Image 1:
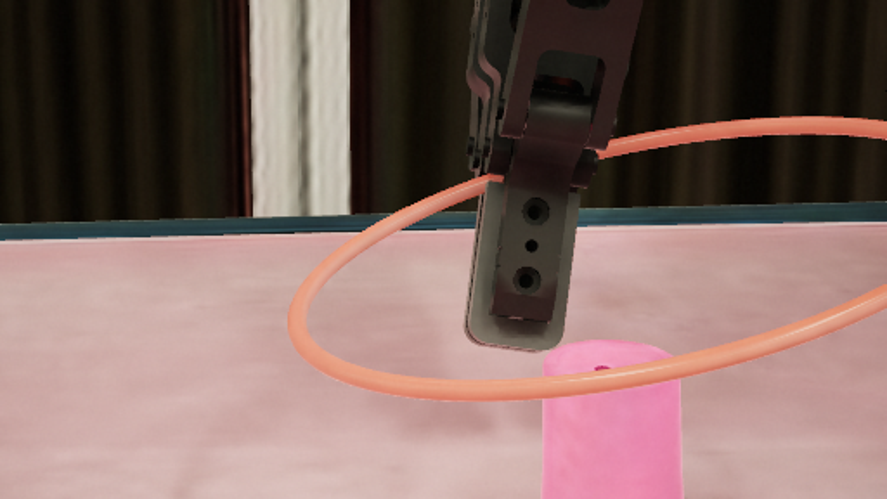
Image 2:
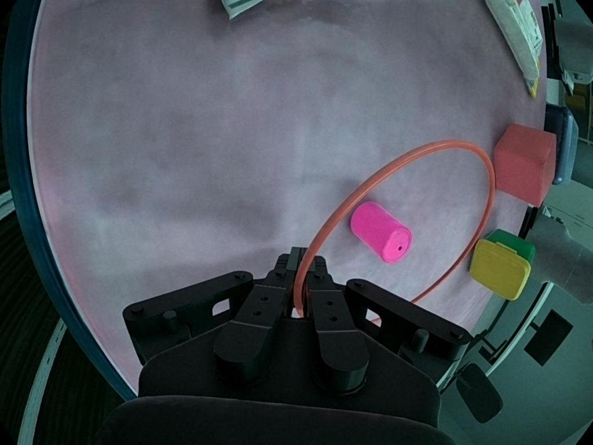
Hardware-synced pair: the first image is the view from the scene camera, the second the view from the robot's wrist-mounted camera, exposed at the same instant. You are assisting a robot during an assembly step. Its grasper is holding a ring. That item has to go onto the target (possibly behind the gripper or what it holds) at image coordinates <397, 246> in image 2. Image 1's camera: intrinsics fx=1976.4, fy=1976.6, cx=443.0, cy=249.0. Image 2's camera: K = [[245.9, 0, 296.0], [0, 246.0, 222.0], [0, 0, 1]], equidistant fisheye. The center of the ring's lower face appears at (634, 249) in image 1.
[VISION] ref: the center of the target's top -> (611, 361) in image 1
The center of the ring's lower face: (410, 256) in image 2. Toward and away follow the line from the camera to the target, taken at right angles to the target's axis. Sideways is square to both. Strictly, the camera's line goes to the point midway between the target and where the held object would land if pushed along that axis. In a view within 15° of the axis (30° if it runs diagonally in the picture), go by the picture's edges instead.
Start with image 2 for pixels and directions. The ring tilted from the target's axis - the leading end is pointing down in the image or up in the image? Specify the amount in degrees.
Up, 11°

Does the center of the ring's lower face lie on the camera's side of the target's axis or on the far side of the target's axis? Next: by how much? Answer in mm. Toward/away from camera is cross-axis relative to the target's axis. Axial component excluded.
Camera's side, 11 mm

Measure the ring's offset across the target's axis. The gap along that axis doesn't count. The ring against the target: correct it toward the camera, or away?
away

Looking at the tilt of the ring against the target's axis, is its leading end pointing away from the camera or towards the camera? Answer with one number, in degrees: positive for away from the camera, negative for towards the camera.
-7
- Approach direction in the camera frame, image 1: [-0.01, 0.96, 0.29]
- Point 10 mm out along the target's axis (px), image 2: (407, 253)
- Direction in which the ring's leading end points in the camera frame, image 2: [-0.31, -0.60, 0.74]
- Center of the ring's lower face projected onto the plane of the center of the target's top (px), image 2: (389, 240)
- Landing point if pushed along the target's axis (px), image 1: (631, 346)
